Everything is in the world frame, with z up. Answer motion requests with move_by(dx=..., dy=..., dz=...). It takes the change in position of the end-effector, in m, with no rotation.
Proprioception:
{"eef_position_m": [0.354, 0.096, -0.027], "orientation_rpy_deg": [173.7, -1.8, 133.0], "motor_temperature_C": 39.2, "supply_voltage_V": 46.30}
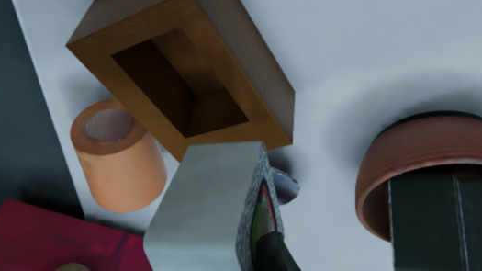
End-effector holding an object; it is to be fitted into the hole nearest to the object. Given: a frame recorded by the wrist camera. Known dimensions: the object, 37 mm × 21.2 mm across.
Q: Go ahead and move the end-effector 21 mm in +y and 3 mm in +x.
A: move_by(dx=0.003, dy=0.021, dz=0.000)
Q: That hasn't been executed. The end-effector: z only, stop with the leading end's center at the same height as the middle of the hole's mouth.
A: move_by(dx=0.000, dy=0.000, dz=-0.027)
